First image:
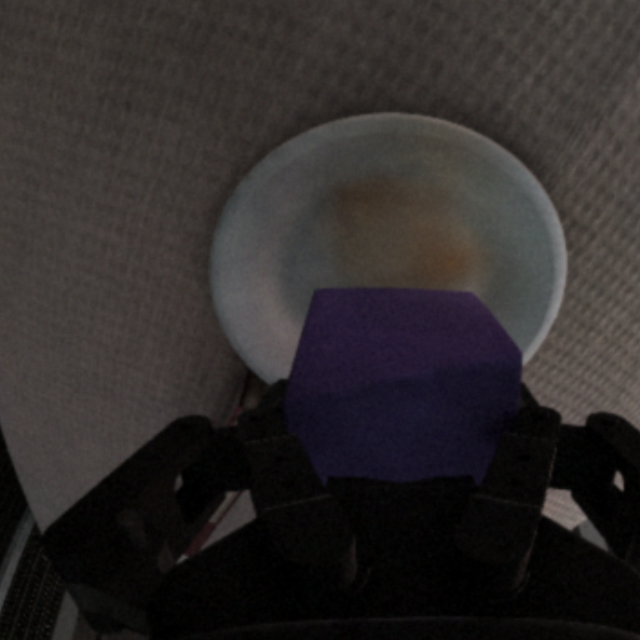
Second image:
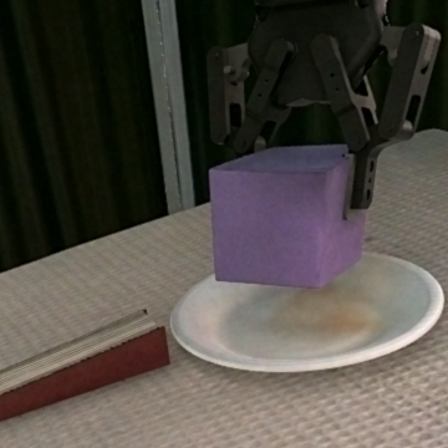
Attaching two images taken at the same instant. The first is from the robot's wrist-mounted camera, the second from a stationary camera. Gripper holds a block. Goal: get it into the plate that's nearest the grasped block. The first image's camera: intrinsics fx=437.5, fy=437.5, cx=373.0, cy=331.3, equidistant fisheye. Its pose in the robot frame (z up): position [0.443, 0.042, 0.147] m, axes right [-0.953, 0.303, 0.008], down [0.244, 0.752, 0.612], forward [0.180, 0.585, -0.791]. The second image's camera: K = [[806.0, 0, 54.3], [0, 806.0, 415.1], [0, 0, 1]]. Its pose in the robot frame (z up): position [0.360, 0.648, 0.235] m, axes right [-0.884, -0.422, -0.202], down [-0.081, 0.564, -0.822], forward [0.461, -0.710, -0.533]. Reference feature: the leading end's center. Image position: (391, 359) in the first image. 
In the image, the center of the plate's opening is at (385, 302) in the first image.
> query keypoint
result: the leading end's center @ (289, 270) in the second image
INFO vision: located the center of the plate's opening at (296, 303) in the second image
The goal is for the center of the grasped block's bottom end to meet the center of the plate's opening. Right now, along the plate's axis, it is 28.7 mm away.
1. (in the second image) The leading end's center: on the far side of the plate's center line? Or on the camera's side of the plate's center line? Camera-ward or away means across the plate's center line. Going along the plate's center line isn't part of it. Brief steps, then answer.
The second image: leading end at (289, 270), plate at (296, 303)
The first image: leading end at (391, 359), plate at (385, 302)
Let g be the gap along the axis, d the offset away from the second image's camera, and s the offset to the right in the second image
s ≈ -3.4 mm
In the second image it looks 21.2 mm out along the axis: 0.89 g + 0.45 d = 21.2
In the first image it looks 24.4 mm out along the axis: 0.56 g - 0.74 d - 0.38 s = 24.4
Solving: g = 28.6 mm, d = -9.5 mm
So: camera's side
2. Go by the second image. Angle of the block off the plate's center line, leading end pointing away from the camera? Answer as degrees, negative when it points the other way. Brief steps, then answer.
If it were straight, the block would be seen about 65° from end-on
It's seen about 71° from end-on
Its tail end leans 71 - 65 = 6° away from the camera, so its leading end points towards the camera
So: -6
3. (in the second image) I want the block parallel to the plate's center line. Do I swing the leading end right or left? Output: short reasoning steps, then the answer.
Leading end at (289, 270)
50 mm back along its center line: (289, 192)
If it were straight, that would be at (285, 195)
The difference has a component of 3.5 px right
At about 1.71 px/mm, that's 3.5 / 1.71 = 2.0 mm
Its tail end leans asin(2.0 / 50) = 2° that way, so its leading end points left
So: right
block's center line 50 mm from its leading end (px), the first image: (394, 443)
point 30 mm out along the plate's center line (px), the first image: (387, 343)
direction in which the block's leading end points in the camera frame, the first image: [0.01, -0.52, 0.85]
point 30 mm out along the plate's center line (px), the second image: (294, 261)
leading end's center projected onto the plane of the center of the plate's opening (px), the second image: (291, 310)
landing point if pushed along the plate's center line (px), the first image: (388, 319)
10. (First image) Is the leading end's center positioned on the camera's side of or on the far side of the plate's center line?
far side
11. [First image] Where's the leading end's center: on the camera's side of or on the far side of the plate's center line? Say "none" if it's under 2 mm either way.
far side
